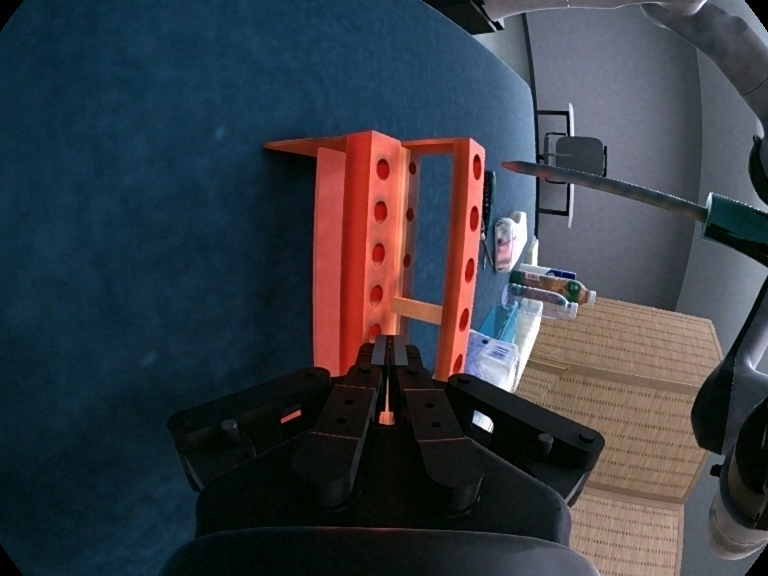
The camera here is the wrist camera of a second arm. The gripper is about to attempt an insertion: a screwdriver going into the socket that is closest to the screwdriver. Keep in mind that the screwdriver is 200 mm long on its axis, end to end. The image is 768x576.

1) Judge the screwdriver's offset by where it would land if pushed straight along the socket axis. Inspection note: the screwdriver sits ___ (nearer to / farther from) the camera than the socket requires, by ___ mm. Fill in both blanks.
Farther from, 3 mm
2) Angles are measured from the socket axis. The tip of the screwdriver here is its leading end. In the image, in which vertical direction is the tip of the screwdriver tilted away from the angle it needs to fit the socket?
Up
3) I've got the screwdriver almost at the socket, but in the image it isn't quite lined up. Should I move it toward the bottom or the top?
bottom
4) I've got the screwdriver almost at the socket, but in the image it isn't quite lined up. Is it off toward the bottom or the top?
top
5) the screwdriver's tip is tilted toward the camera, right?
no
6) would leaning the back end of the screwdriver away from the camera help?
yes
